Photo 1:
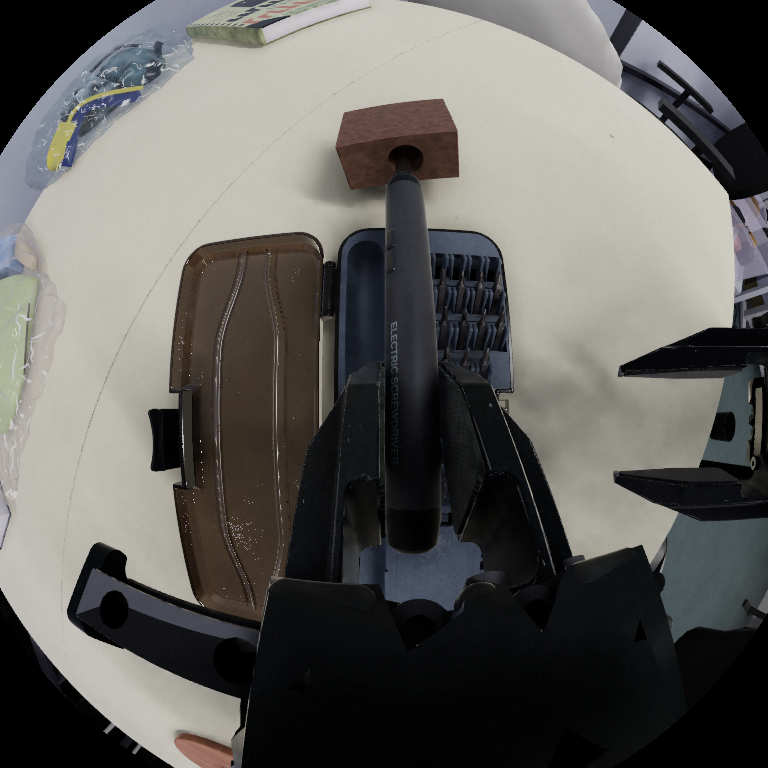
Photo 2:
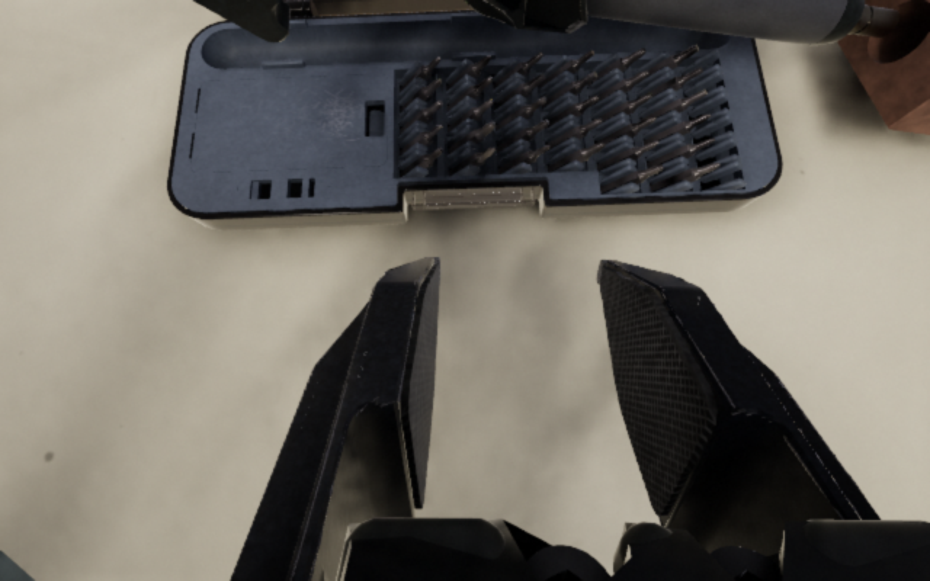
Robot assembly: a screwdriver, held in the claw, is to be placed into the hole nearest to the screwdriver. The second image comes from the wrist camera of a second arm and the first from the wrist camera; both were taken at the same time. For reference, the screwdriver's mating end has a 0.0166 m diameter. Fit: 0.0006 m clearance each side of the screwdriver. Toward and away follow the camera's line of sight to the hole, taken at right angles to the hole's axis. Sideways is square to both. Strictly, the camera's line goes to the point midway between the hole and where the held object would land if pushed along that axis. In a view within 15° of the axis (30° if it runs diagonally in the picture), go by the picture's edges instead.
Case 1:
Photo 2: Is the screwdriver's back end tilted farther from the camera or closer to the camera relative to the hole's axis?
Farther
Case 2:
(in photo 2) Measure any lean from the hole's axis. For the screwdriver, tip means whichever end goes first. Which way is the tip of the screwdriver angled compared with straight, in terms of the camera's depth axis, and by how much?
Toward the camera, 2°
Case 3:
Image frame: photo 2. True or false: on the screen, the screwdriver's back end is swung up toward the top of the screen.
False
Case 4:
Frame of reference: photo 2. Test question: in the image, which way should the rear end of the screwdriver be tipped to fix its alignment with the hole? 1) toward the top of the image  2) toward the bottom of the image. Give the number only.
1
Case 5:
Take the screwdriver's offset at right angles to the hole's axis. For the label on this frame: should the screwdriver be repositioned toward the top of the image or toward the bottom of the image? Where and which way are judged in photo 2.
Bottom
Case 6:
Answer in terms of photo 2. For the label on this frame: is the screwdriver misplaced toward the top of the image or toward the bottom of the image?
Top
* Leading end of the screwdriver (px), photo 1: x=402, y=163
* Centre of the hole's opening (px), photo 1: x=405, y=159
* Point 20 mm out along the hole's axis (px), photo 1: x=408, y=181
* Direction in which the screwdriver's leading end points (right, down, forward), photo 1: [0.00, -0.97, 0.25]
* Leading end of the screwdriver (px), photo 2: x=887, y=24
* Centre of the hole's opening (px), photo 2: x=898, y=32
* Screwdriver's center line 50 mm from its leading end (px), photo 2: x=747, y=3
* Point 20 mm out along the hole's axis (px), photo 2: x=849, y=22
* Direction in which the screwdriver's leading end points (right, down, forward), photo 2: [0.98, 0.02, 0.17]
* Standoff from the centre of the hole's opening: 4.8 mm
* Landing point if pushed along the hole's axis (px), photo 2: x=898, y=26
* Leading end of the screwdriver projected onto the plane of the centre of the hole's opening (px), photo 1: x=402, y=158
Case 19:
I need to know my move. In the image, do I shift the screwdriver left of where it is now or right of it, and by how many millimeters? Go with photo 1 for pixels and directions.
Right of it, 1.8 mm
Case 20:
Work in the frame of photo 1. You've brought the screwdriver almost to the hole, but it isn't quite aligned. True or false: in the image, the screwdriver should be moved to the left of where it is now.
False
